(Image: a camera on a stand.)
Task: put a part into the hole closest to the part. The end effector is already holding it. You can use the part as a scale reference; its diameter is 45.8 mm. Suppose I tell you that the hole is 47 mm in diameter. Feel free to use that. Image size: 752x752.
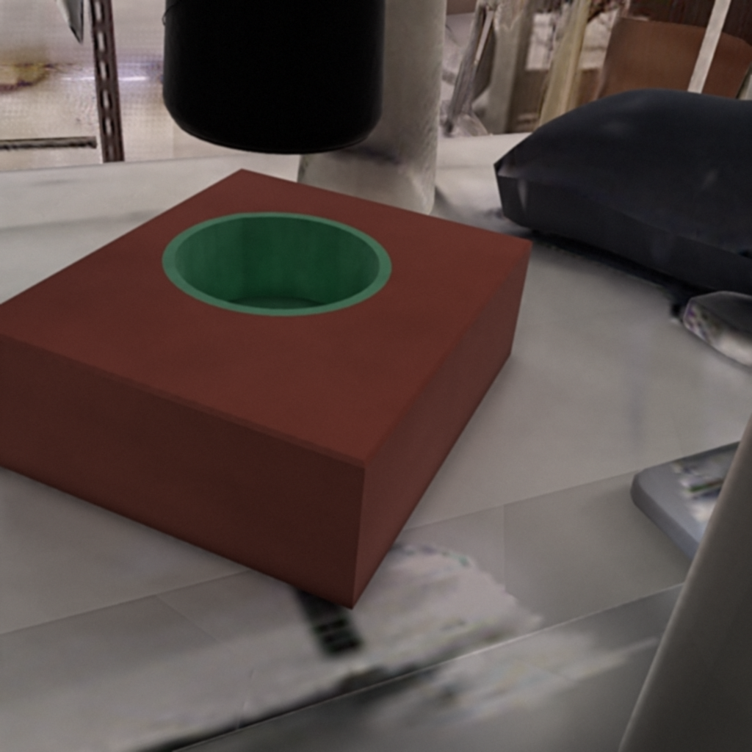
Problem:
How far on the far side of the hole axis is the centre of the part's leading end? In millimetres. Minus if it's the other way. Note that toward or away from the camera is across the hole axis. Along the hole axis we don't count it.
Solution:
2.2
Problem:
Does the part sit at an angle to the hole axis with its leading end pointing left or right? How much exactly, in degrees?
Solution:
1° left
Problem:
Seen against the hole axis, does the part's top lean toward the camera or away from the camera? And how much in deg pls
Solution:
0°
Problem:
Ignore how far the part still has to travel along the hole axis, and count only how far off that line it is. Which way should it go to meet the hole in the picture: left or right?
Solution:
Right
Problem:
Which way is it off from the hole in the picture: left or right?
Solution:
Left
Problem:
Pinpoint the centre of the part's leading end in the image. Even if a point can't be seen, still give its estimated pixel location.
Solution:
(273, 121)
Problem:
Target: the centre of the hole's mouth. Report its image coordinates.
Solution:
(278, 258)
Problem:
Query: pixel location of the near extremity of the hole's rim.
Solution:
(277, 309)
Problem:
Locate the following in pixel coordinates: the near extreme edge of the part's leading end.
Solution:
(272, 156)
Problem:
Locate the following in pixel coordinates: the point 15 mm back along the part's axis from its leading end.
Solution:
(276, 48)
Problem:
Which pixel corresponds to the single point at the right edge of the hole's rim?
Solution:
(380, 261)
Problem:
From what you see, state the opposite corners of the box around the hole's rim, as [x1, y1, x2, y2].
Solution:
[174, 216, 379, 309]
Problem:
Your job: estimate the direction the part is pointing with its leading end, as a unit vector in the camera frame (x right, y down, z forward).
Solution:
[-0.10, 0.83, 0.55]
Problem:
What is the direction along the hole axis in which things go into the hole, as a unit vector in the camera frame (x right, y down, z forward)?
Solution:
[-0.08, 0.83, 0.56]
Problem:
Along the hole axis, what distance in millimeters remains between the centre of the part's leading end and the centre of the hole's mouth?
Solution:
31.2 mm
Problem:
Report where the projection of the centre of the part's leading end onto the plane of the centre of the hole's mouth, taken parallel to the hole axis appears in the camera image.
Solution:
(272, 253)
